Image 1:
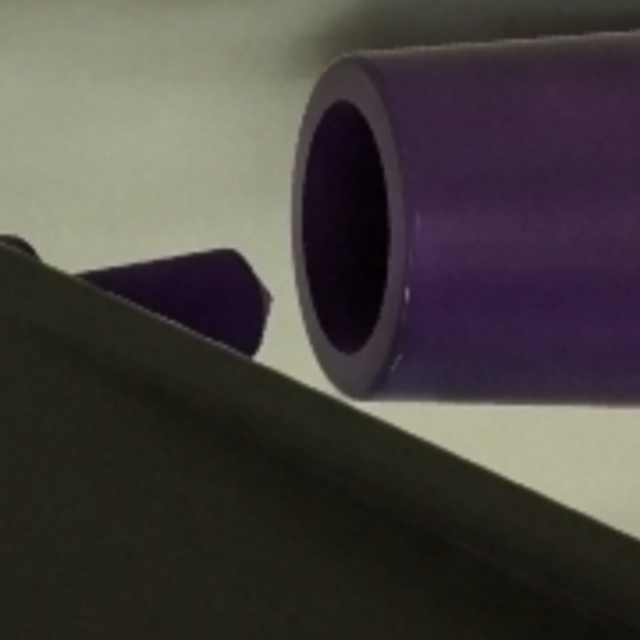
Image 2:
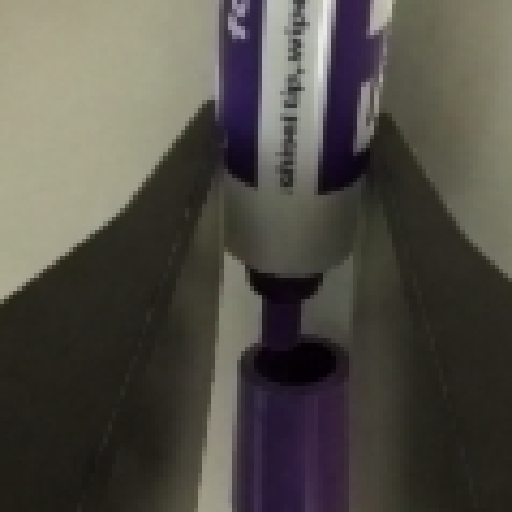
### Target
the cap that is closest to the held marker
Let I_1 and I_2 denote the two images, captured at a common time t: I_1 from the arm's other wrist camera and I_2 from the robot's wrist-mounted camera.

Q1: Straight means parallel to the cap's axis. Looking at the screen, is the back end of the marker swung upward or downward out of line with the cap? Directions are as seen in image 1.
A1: downward
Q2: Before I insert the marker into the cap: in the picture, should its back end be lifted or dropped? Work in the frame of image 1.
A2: Lifted
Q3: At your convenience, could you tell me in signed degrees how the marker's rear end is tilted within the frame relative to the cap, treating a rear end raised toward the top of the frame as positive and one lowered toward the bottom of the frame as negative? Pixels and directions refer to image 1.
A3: -7.0°
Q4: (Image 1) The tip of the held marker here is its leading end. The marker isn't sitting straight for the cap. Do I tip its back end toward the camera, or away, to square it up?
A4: Away
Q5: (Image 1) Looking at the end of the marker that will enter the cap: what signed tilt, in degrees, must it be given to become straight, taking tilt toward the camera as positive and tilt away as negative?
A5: 12.7°
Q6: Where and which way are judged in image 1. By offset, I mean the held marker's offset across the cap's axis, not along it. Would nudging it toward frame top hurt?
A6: No
